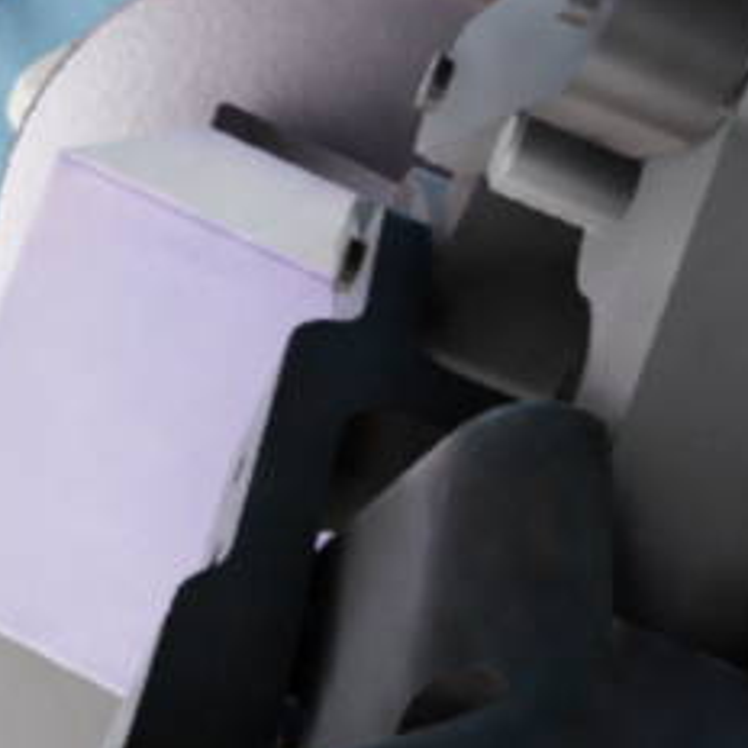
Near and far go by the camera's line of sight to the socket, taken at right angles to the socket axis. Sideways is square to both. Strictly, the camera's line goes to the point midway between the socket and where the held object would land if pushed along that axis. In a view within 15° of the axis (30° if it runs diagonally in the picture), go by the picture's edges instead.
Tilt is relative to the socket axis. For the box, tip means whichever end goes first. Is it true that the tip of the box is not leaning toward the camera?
Yes
